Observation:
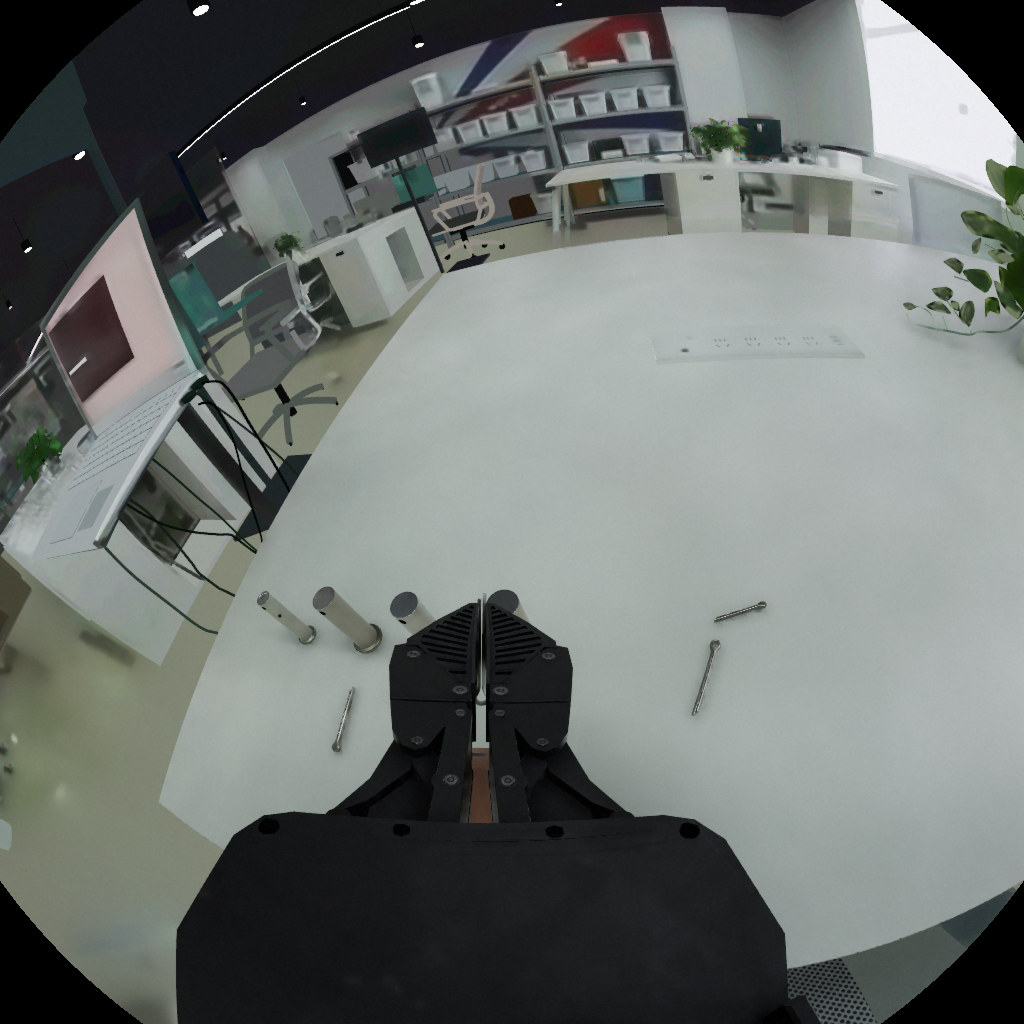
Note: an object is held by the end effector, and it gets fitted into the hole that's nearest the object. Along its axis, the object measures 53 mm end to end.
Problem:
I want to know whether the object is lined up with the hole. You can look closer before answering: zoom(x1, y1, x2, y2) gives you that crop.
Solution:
zoom(390, 620, 560, 790)
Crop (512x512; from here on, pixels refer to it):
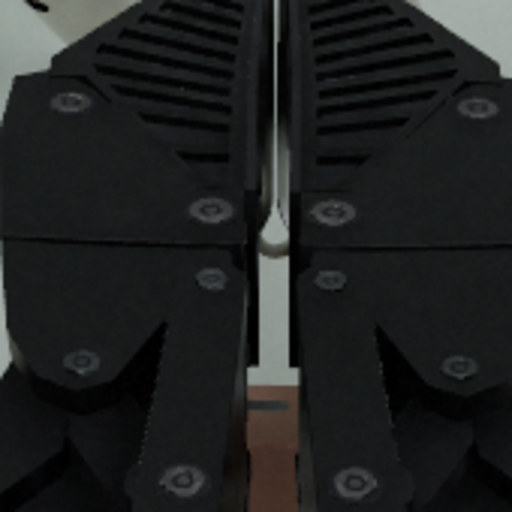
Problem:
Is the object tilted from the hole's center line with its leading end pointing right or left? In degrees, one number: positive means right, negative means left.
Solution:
0
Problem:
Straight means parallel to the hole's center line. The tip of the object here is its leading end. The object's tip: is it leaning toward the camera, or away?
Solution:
away
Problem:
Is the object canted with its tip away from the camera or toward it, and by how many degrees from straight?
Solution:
Tip away from the camera, 3°
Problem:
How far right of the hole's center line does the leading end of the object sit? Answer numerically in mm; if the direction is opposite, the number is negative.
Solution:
3
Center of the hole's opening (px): (256, 405)
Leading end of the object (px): (275, 258)
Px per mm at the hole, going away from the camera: 1.9
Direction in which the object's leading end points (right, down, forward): [-0.01, 0.98, -0.18]
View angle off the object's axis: 75°
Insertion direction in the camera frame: [-0.01, 0.97, -0.24]
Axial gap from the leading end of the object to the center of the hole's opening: 25 mm
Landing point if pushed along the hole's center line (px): (274, 406)
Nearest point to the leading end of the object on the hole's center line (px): (256, 257)
